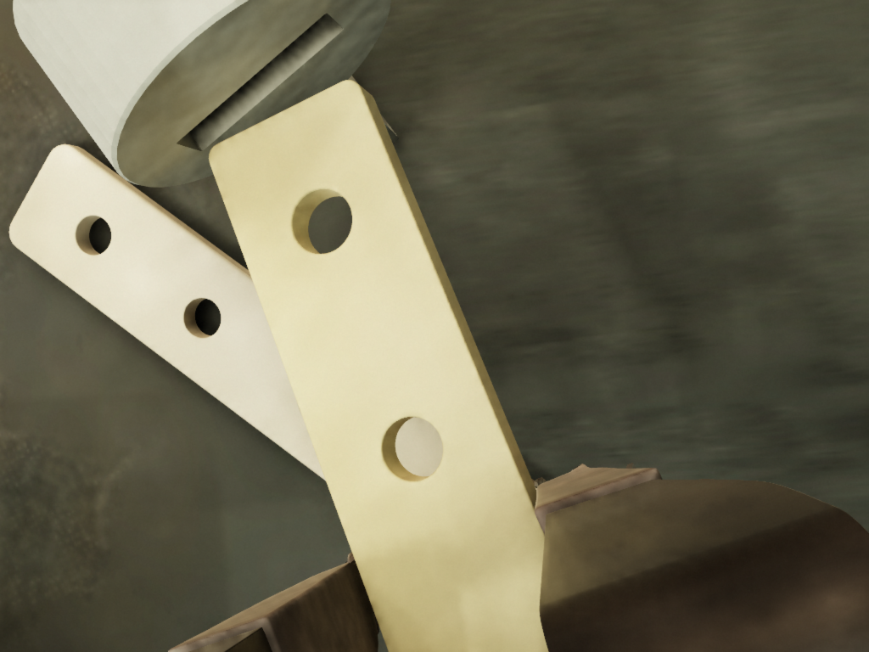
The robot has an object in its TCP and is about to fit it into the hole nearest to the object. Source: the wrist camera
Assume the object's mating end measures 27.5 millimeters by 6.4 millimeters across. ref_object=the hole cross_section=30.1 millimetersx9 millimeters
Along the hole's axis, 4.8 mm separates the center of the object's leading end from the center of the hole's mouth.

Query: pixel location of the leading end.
[284, 117]

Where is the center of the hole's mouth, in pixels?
[261, 85]

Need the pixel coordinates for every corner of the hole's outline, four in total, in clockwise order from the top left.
[175, 143], [326, 12], [344, 29], [202, 151]

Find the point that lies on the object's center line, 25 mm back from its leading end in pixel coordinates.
[339, 261]

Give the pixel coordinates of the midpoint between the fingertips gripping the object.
[454, 535]

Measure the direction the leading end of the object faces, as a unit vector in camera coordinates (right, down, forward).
[-0.36, -0.92, 0.16]

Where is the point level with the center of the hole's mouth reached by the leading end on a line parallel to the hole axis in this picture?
[267, 93]

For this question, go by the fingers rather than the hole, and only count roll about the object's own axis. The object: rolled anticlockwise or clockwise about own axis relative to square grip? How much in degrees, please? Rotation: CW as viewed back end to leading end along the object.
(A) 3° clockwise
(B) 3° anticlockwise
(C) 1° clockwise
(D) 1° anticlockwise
B

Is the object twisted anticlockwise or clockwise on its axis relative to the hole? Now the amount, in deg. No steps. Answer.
2° anticlockwise

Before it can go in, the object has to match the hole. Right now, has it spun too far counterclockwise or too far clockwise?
counterclockwise

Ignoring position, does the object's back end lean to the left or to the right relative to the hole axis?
Left

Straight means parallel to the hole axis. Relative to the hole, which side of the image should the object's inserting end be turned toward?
Left

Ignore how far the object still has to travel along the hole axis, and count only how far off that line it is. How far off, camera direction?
4.0 mm too far from the camera.

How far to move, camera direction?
4.0 mm toward the camera.

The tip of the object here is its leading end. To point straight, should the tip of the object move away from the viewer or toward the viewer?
toward

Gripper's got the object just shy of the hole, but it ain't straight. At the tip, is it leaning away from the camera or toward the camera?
Away
